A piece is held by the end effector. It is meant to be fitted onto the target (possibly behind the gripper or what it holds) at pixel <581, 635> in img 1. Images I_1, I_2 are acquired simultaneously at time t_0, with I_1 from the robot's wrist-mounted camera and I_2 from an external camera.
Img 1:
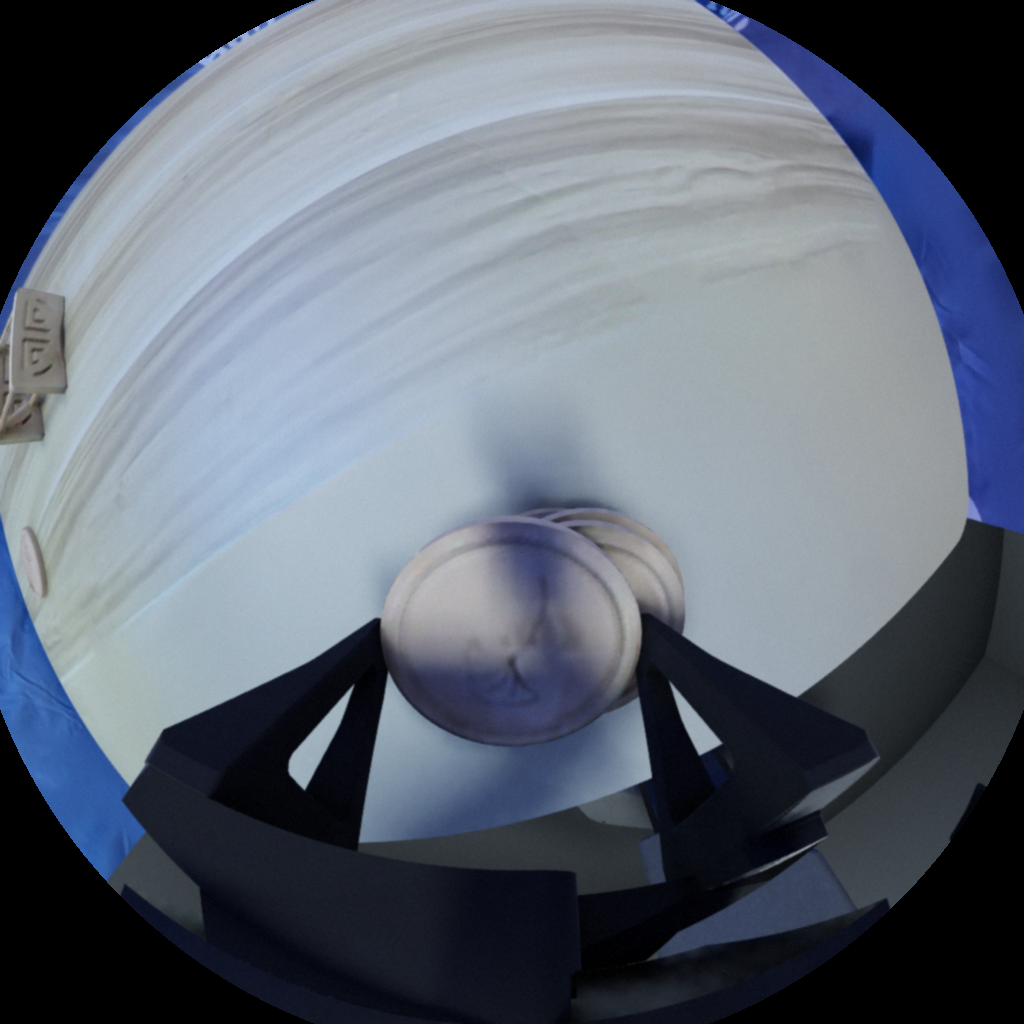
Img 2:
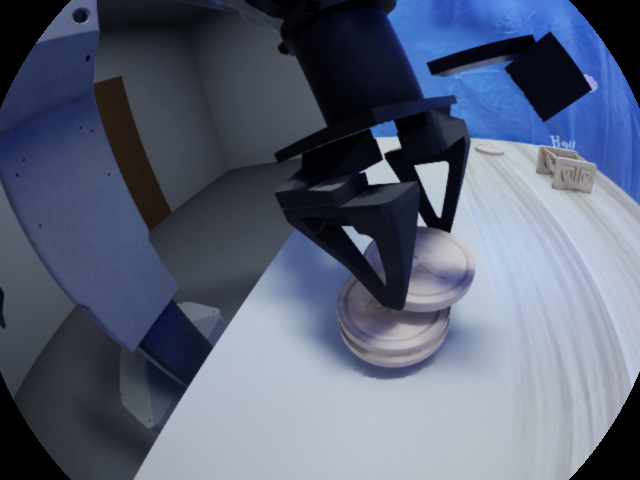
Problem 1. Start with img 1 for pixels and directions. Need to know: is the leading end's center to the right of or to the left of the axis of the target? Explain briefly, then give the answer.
Leading end at (510, 639), target at (581, 635)
Gap along the axis ≈ 10.8 mm
Pushed straight on, it lands at (510, 624)
Its miss has a component of 67.8 px left
Scale that way ≈ 2.94 px/mm
Offset = 67.8 / 2.94 = 23.1 mm
Final answer: left

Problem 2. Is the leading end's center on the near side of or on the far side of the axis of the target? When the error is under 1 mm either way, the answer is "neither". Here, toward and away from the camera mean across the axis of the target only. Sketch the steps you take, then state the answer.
Img 1: leading end at (510, 639), target at (581, 635)
Img 2: leading end at (418, 267), target at (394, 297)
Let g be the gap along the axis, d the offset away from img 1's camera, and s the offset to the right in img 1
s ≈ -23.1 mm
In img 1 it looks -6.1 mm out along the axis: 0.51 g + 0.85 d + 0.15 s = -6.1
In img 2 it looks 16.8 mm across the axis (right is positive): -0.94 d - 0.33 s = 16.8
Solving: g = 11.1 mm, d = -9.8 mm
Final answer: near side
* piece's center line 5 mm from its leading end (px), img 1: (510, 647)
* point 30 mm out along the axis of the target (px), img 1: (599, 685)
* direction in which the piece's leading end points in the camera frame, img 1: [0.01, -0.17, 0.99]
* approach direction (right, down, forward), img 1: [0.00, -0.17, 0.99]
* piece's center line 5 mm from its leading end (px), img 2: (419, 261)
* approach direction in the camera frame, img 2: [0.19, 0.80, 0.56]
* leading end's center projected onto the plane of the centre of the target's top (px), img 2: (417, 277)

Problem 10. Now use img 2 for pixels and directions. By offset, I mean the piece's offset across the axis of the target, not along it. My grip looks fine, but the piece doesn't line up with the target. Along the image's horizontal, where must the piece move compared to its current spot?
To the left of it.

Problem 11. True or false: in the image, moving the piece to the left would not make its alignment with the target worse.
True
